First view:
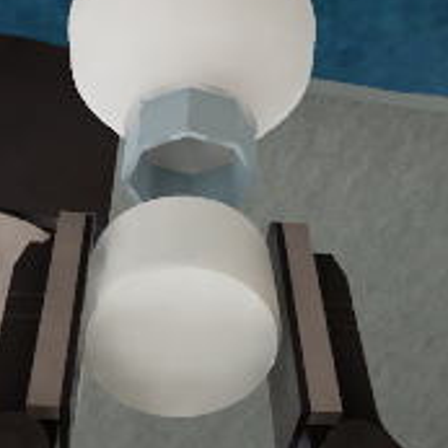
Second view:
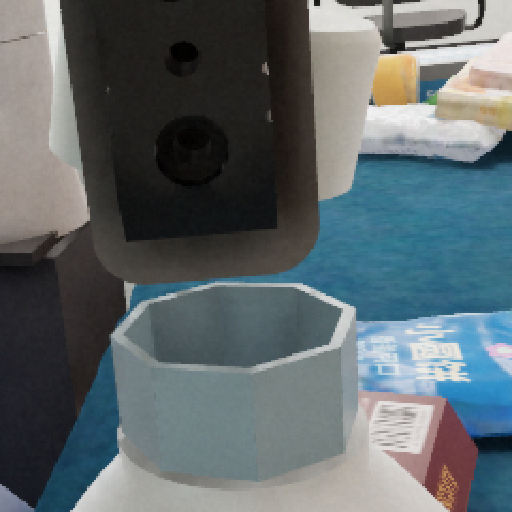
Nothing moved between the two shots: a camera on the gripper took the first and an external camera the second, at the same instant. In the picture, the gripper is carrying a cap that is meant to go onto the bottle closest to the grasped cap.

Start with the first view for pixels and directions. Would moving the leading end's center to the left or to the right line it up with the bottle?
right
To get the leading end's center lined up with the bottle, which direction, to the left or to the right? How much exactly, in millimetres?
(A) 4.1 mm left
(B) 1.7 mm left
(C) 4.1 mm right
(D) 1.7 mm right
D
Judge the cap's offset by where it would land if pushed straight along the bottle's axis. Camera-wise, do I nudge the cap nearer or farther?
nearer
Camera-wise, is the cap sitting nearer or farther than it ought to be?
farther
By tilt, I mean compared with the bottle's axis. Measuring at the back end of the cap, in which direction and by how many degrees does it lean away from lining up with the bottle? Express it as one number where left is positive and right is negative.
-2°
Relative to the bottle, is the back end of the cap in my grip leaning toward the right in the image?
Yes
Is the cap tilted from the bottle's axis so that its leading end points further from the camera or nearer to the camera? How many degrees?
13° further
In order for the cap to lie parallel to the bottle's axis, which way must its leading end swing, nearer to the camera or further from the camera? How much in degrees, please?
13° nearer
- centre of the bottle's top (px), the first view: (190, 180)
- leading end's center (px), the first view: (180, 272)
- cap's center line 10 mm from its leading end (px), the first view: (181, 311)
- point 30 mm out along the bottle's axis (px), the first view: (188, 307)
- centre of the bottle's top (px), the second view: (232, 322)
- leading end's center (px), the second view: (198, 157)
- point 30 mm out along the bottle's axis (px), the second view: (214, 80)
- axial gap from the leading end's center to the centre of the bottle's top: 20.9 mm
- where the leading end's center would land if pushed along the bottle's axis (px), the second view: (211, 319)
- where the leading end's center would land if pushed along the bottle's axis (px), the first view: (182, 188)
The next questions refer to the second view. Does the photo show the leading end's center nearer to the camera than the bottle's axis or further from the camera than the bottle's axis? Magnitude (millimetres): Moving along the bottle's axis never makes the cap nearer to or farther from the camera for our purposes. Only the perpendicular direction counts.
1.6 mm further
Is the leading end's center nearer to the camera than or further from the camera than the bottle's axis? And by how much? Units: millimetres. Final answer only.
1.6 mm further
